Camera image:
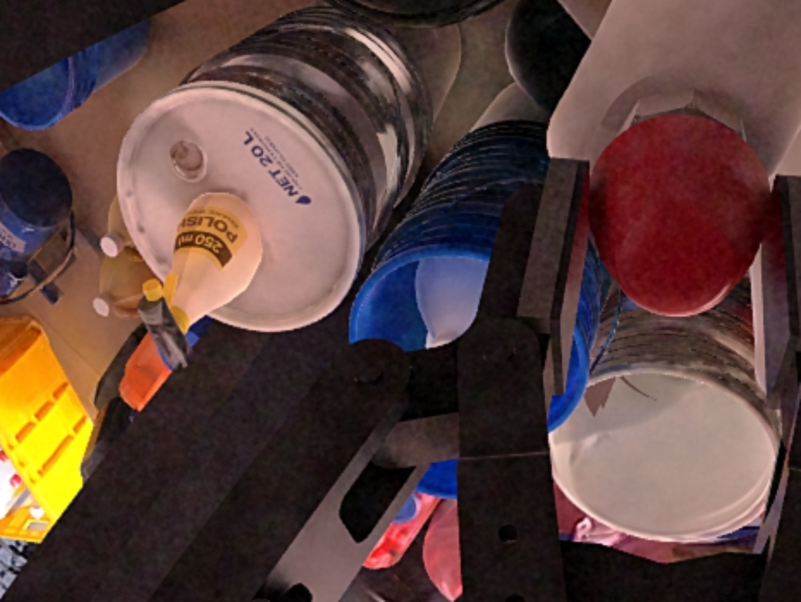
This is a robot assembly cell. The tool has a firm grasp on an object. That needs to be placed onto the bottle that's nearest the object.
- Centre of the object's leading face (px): [678, 203]
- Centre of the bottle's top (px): [679, 175]
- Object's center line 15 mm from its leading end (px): [677, 232]
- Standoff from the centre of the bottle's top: 4.5 mm
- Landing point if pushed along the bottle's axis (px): [679, 192]
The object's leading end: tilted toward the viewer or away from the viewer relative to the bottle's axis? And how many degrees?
Away, 6°
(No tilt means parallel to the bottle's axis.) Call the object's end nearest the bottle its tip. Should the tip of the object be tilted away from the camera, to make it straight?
No
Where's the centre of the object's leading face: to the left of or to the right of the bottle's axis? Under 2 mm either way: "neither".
neither
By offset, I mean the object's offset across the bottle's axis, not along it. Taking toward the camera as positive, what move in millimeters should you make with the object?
3.7 mm
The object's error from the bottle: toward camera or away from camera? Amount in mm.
Away from camera, 3.7 mm.
